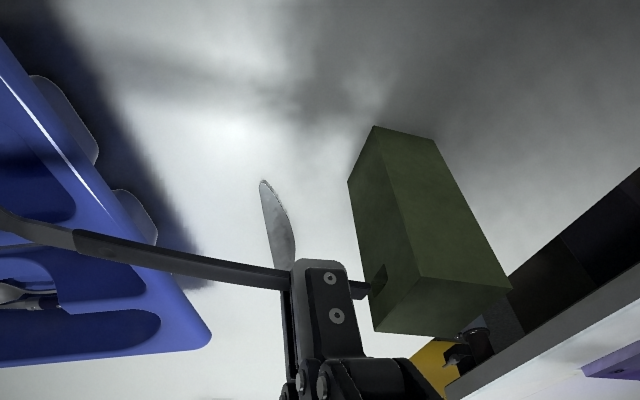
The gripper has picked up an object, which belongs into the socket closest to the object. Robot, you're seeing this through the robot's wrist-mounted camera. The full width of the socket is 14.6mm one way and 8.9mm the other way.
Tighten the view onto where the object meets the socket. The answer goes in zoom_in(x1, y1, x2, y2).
zoom_in(330, 250, 430, 350)
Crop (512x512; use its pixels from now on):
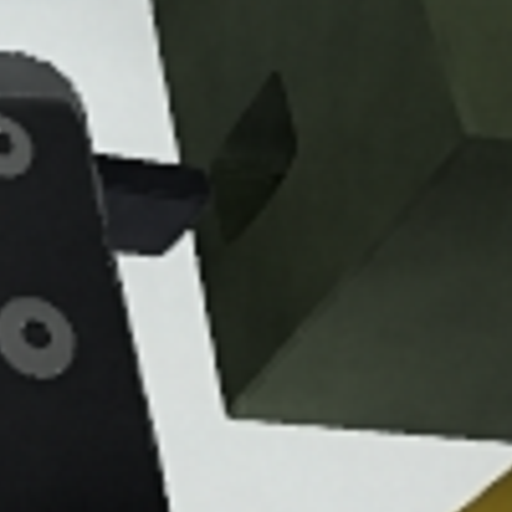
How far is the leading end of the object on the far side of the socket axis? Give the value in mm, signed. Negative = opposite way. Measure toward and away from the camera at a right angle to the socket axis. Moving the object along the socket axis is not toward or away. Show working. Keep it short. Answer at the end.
Leading end at [193, 217], socket at [252, 161]
Gap along the axis ≈ 2.3 mm
Pushed straight in, it lands at [219, 220]
Its miss has a component of 28.3 px further from the camera
Scale that way ≈ 5.28 px/mm
Offset = 28.3 / 5.28 = 5.4 mm
So: 5.4
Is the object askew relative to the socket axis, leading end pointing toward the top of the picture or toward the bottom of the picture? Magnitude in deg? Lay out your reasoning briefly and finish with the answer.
Leading end at [193, 217]
10 mm back along its center line: [80, 196]
If it were straight, that would be at [80, 204]
The difference has a component of 7.9 px toward the top of the picture
At about 12.66 px/mm, that's 7.9 / 12.66 = 0.6 mm
Its tail end leans asin(0.6 / 10) = 3° that way, so its leading end points toward the bottom of the picture
So: 3° down
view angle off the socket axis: 64°
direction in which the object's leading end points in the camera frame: [0.95, 0.23, 0.21]
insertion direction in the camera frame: [0.95, 0.17, 0.24]
